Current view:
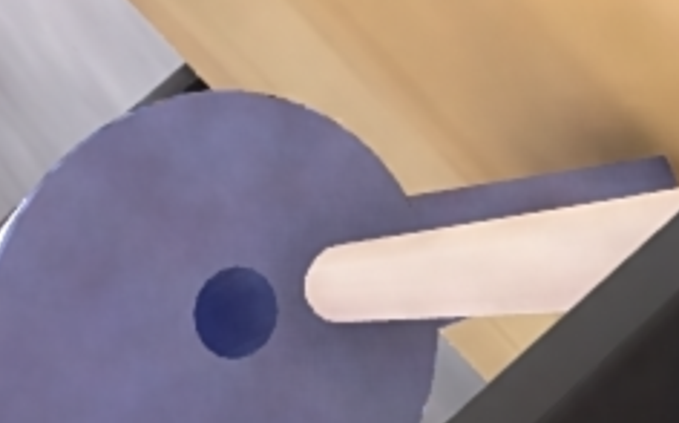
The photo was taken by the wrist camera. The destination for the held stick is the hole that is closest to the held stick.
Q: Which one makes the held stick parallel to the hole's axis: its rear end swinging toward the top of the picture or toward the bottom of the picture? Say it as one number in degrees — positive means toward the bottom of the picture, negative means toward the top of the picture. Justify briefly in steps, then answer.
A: Leading end at (326, 284)
30 mm back along its center line: (469, 266)
If it were straight, that would be at (458, 213)
The difference has a component of 51.7 px toward the bottom of the picture
At about 11.42 px/mm, that's 51.7 / 11.42 = 4.5 mm
Its rear end leans asin(4.5 / 30) = 9° that way, so its leading end points toward the top of the picture
Answer: -9

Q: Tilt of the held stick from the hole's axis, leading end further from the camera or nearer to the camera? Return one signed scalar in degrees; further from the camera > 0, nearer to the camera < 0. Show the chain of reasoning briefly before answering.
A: Leading end at (326, 284)
30 mm back along its center line: (469, 266)
If it were straight, that would be at (458, 213)
The difference has a component of 10.2 px nearer to the camera
At about 9.64 px/mm, that's 10.2 / 9.64 = 1.1 mm
Its rear end leans asin(1.1 / 30) = 2° that way, so its leading end points further from the camera
Answer: 2

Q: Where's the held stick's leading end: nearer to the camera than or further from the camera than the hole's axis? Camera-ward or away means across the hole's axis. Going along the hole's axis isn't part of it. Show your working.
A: Leading end at (326, 284), hole at (236, 311)
Gap along the axis ≈ 9.8 mm
Pushed straight in, it lands at (292, 302)
Its miss has a component of 55.6 px further from the camera
Scale that way ≈ 8.84 px/mm
Offset = 55.6 / 8.84 = 6.3 mm
Answer: further
